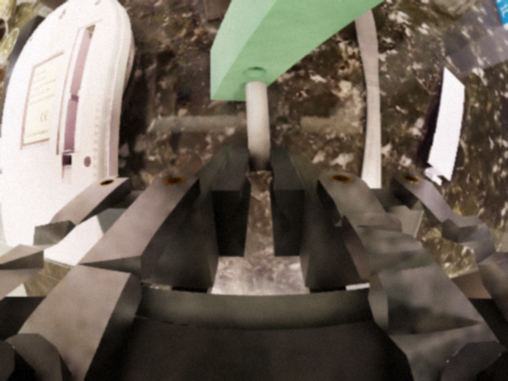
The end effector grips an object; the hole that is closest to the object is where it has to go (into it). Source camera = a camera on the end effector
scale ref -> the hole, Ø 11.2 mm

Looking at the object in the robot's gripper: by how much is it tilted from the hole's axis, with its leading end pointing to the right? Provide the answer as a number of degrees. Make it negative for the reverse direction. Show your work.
Leading end at (255, 84)
30 mm back along its center line: (259, 143)
If it were straight, that would be at (259, 143)
The difference has a component of 0.2 px to the left
At about 2.12 px/mm, that's 0.2 / 2.12 = 0.1 mm
Its rear end leans asin(0.1 / 30) = 0° that way
=> 0

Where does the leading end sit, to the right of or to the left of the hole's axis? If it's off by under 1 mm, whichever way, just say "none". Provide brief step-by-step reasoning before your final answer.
Leading end at (255, 84), hole at (254, 72)
Gap along the axis ≈ 3.2 mm
Pushed straight in, it lands at (255, 78)
Its miss has a component of 0.3 px to the right
Scale that way ≈ 2.09 px/mm
Offset = 0.3 / 2.09 = 0.1 mm
=> none

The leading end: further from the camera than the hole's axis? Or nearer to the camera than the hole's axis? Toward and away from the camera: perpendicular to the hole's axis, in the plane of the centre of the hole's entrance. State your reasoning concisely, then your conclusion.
Leading end at (255, 84), hole at (254, 72)
Gap along the axis ≈ 3.2 mm
Pushed straight in, it lands at (255, 78)
Its miss has a component of 6.3 px further from the camera
Scale that way ≈ 0.84 px/mm
Offset = 6.3 / 0.84 = 7.5 mm
=> further

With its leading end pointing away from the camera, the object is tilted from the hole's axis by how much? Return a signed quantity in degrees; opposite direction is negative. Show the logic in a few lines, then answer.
If it were straight, the object would be seen about 67° from end-on
It's seen about 67° from end-on
Its rear end leans 67 - 67 = 0°
=> 0

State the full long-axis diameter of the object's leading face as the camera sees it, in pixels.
21

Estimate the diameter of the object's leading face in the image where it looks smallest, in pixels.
8

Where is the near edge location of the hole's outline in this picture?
(254, 66)

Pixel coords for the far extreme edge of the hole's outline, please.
(255, 76)

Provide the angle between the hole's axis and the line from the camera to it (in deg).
64

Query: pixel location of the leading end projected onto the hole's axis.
(255, 78)
